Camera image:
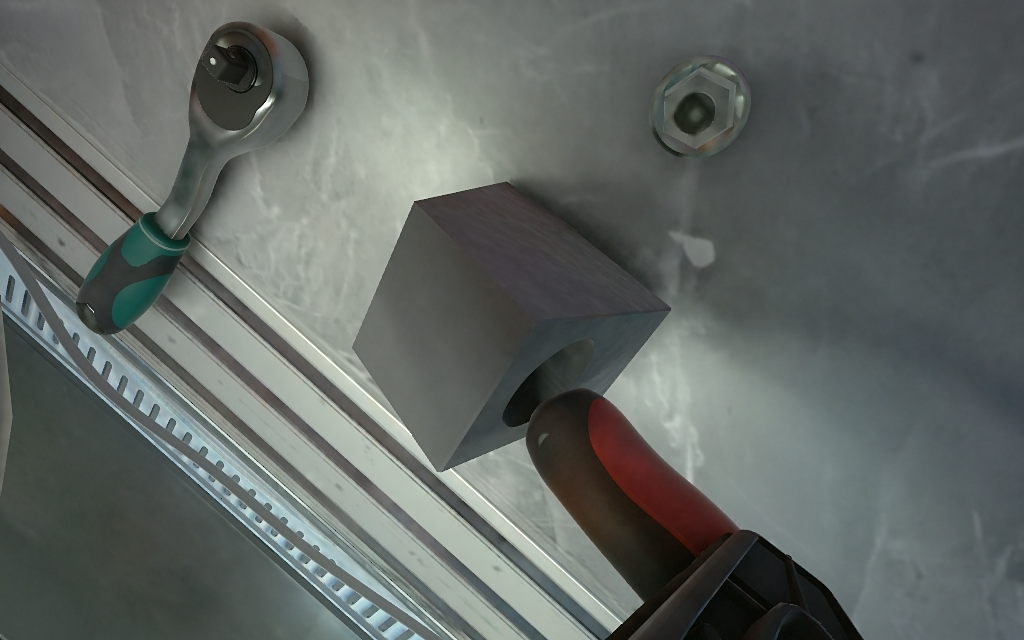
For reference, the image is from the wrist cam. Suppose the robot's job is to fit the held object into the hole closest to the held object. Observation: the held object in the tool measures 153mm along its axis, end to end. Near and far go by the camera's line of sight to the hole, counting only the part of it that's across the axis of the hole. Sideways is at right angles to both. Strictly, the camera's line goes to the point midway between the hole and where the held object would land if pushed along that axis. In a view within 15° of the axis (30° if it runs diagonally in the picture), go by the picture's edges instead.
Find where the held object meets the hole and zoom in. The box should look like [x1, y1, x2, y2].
[390, 290, 720, 620]
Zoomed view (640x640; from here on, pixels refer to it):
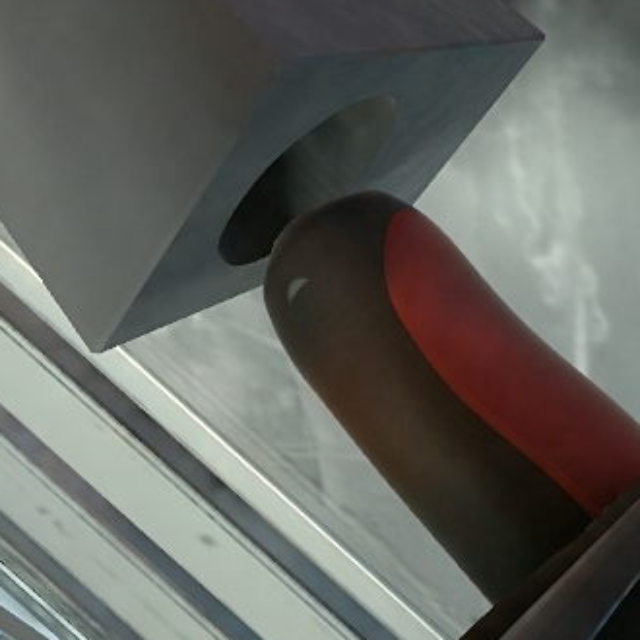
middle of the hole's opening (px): [310, 183]
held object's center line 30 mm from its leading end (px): [522, 468]
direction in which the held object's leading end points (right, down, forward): [-0.63, -0.65, 0.43]
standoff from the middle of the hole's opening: 3 mm
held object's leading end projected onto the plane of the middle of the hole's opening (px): [286, 207]
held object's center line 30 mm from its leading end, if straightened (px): [522, 469]
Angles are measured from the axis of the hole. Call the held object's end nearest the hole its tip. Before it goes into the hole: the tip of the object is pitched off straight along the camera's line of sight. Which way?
Toward the lens
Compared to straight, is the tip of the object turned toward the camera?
Yes
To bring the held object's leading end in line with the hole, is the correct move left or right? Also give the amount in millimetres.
right, 4 mm
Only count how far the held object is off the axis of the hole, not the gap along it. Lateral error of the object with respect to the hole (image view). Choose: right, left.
Left
